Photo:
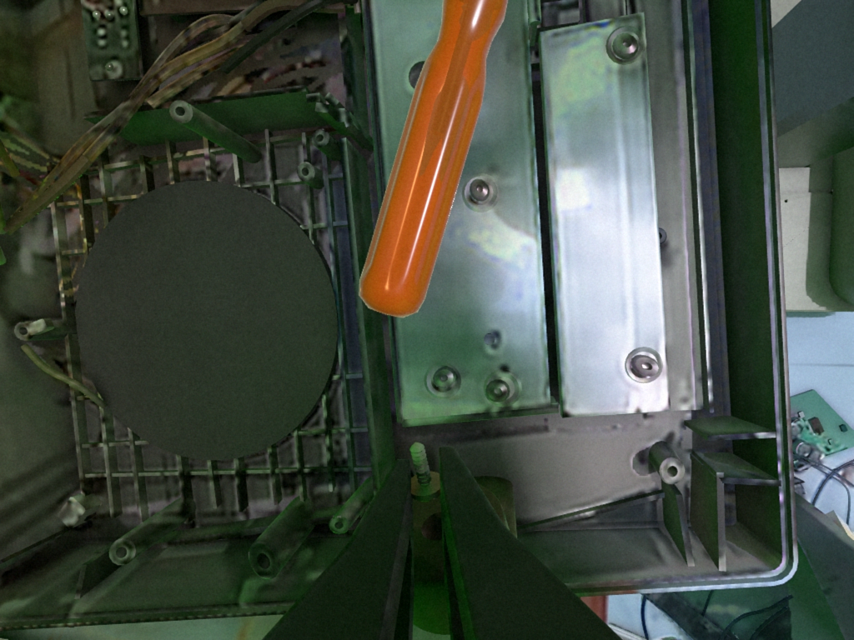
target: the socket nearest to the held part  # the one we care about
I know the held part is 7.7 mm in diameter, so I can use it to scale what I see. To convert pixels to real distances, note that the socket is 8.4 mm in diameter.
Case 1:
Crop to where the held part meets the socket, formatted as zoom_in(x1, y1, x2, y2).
zoom_in(350, 420, 540, 610)
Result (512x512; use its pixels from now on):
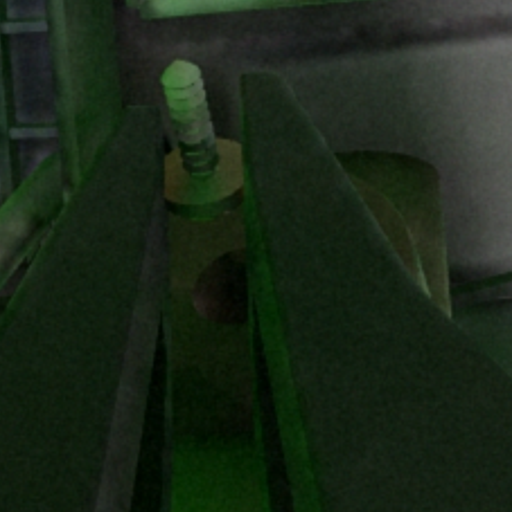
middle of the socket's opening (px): (240, 284)
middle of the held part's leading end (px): (209, 197)
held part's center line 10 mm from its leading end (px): (184, 92)
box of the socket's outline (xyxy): [192, 247, 289, 324]
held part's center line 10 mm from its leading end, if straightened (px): (173, 97)
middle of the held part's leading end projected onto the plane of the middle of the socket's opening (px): (253, 317)
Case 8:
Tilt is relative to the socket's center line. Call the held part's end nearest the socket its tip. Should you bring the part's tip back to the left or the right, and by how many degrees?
The right, 5°
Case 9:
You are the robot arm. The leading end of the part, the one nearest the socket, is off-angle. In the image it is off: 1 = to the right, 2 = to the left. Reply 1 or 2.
2
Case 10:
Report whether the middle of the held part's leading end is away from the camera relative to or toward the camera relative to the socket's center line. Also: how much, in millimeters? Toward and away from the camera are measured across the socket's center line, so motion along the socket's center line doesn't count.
4 mm toward
